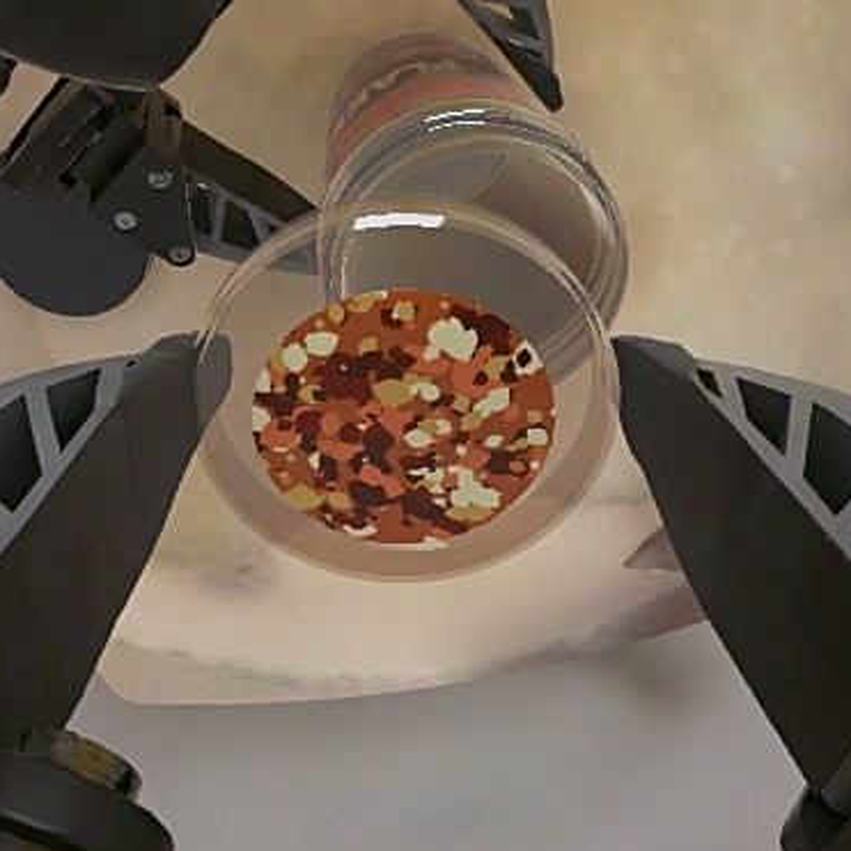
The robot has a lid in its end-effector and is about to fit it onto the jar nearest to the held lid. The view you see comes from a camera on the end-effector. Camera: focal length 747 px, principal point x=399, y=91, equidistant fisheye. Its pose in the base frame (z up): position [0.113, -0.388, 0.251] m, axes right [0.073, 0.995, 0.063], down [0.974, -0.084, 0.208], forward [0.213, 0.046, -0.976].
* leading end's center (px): x=403, y=390
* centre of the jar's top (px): x=484, y=290
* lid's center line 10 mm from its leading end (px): x=403, y=422
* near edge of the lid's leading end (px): x=352, y=195
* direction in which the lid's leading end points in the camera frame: [0.00, -0.09, 1.00]
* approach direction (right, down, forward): [-0.06, -0.21, 0.98]
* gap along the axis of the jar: 25 mm
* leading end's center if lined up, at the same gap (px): x=510, y=360
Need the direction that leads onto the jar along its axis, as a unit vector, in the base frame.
[0.00, 0.00, -1.00]
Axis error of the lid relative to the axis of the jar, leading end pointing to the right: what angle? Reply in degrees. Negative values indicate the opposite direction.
+1.8
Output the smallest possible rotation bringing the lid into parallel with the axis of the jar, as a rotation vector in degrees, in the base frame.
[-3, 7, 0]
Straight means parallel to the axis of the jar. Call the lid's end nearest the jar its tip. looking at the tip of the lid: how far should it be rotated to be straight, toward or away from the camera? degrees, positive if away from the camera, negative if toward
-7.5°
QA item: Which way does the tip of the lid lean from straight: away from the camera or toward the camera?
The tip leans 7.5° away from the camera.
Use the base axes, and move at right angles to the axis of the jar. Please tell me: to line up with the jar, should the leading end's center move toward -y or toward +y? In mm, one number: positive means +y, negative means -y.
+17
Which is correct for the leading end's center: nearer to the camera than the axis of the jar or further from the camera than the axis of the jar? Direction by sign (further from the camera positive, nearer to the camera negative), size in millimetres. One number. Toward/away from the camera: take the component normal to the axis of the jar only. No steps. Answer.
+1
